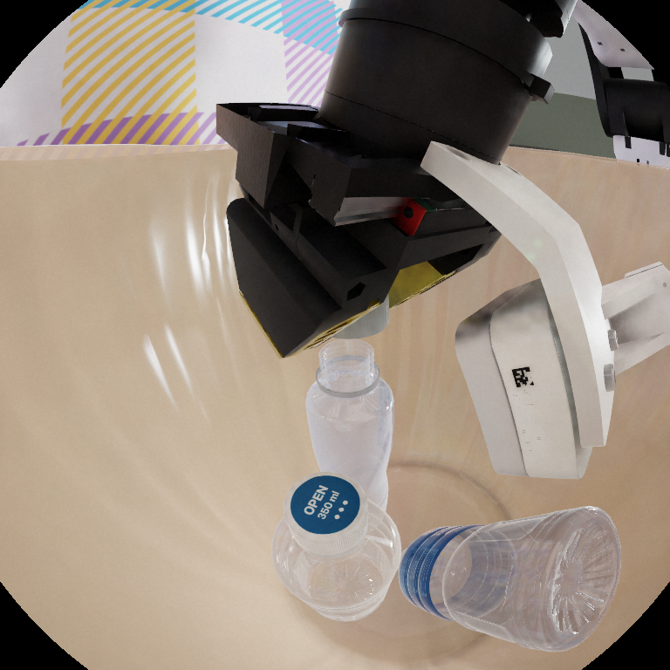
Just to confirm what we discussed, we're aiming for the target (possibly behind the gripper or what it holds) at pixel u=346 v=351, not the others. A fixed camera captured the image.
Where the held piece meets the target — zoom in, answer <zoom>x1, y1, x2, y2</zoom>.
<zoom>290, 300, 410, 420</zoom>
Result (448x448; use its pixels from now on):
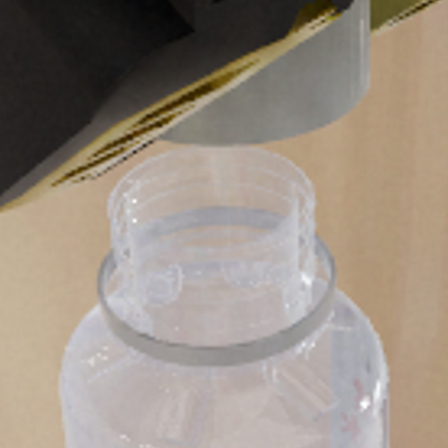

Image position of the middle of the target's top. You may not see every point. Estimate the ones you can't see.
(210, 193)

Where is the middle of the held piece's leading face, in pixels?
(230, 78)

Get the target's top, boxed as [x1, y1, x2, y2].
[107, 141, 314, 254]

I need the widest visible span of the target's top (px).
208 px

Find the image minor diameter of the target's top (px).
112 px

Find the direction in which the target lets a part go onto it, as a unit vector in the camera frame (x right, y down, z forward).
[0.08, 0.87, 0.48]

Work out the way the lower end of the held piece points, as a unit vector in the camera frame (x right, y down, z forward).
[0.07, 0.88, 0.48]

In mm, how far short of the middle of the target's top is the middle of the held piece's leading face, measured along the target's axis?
19.2 mm

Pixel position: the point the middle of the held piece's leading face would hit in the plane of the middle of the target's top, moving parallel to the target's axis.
(237, 207)

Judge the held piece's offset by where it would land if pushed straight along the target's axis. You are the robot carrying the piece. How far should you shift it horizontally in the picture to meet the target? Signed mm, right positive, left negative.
-3.6 mm

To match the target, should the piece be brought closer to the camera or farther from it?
Farther

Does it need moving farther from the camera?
Yes.

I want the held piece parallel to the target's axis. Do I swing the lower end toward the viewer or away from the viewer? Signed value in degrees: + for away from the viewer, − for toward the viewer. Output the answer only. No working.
0

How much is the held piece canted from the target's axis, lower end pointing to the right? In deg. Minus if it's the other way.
-1

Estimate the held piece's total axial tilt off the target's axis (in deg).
1°
